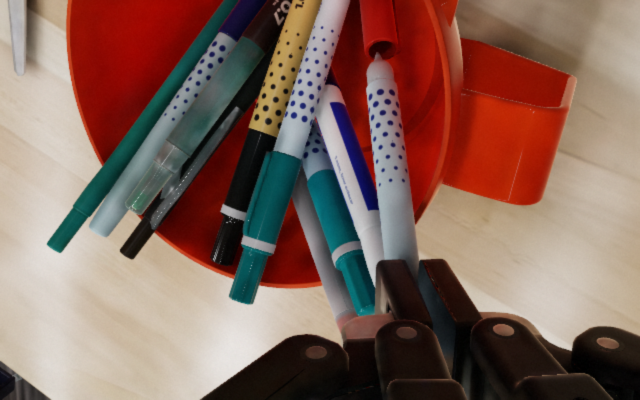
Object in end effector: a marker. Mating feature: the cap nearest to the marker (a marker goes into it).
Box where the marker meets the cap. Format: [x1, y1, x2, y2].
[320, 30, 430, 140]
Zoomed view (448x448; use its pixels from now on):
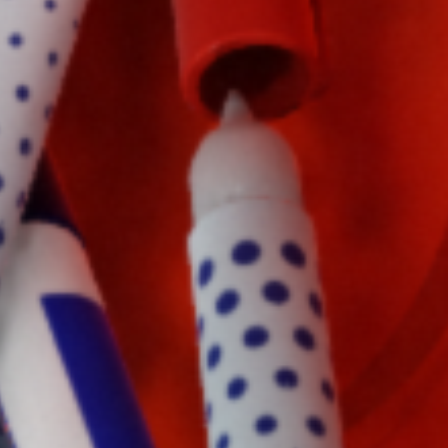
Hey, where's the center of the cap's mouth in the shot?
(253, 83)
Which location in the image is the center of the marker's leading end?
(234, 93)
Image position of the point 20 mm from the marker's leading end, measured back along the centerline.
(257, 288)
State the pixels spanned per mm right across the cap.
12.2
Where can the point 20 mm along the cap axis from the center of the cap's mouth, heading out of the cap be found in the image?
(277, 278)
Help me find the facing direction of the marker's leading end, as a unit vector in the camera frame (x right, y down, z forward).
[-0.05, -0.88, 0.48]
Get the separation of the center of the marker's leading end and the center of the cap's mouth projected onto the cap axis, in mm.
0.9
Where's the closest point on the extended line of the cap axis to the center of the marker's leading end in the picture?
(255, 91)
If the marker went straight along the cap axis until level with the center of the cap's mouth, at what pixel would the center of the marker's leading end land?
(233, 84)
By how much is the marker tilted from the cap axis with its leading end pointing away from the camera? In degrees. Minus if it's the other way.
0
